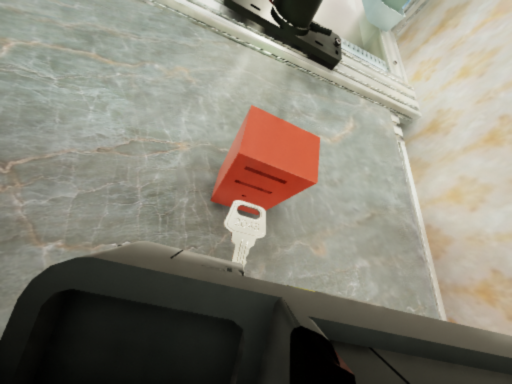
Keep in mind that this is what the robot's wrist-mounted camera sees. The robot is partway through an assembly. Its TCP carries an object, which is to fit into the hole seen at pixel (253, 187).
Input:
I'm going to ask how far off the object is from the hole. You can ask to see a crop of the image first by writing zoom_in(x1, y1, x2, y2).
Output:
zoom_in(170, 100, 350, 280)
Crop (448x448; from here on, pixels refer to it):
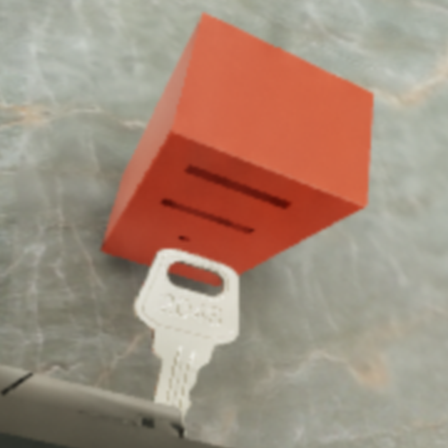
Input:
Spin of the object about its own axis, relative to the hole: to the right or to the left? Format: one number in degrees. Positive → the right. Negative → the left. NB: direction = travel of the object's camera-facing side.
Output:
1
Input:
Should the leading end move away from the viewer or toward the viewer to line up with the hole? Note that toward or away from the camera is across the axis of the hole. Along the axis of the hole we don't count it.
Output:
away
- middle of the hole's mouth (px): (208, 216)
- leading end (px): (200, 257)
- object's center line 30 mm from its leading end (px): (173, 387)
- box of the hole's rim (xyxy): [159, 198, 255, 234]
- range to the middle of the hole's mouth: 13.1 cm
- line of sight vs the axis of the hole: 65°
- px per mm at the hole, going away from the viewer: 1.5
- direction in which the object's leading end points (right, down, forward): [0.18, -0.90, 0.40]
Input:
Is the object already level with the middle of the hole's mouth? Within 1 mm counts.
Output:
no
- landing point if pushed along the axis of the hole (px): (213, 195)
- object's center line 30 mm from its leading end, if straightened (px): (173, 387)
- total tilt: 0°
